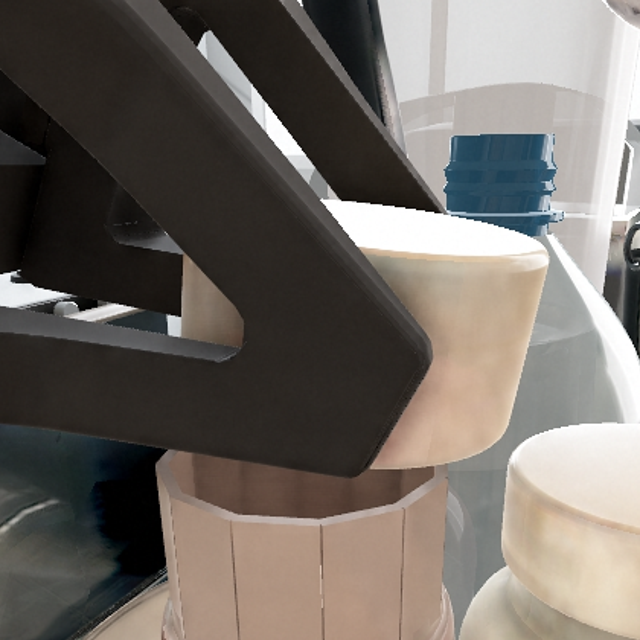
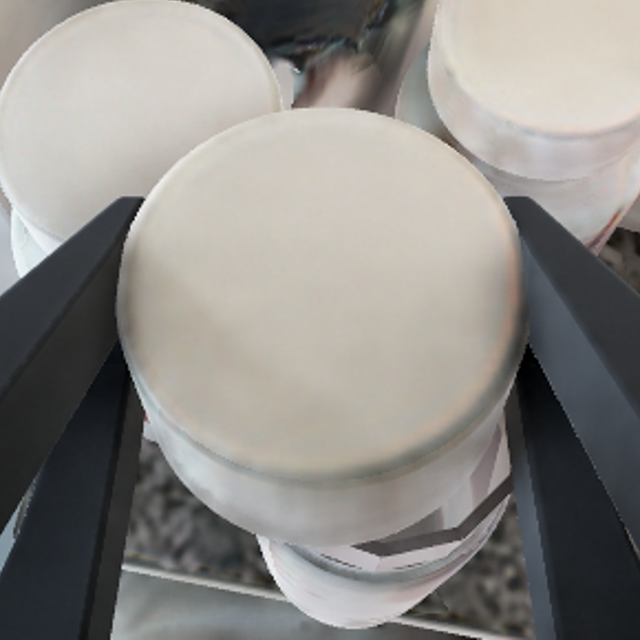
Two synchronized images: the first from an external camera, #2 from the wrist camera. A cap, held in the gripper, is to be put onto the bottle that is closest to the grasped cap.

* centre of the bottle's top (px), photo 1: (303, 455)
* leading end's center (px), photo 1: (342, 401)
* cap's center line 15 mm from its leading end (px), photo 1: (359, 279)
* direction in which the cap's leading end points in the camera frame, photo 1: [-0.11, 0.91, 0.41]
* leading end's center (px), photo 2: (324, 362)
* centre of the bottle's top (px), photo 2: (388, 395)
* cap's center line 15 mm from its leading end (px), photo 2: (324, 303)
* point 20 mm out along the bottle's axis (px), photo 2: (400, 346)
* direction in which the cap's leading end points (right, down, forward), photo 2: [0.00, 0.59, 0.81]
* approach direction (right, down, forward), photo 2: [-0.01, 0.47, 0.88]
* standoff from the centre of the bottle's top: 5 mm
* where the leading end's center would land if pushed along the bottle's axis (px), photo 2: (324, 373)
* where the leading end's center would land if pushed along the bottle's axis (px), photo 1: (342, 435)
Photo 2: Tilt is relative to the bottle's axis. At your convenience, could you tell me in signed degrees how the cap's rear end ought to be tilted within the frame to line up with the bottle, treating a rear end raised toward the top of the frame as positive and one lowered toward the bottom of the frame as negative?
-8°
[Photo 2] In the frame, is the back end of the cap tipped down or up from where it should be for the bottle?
up
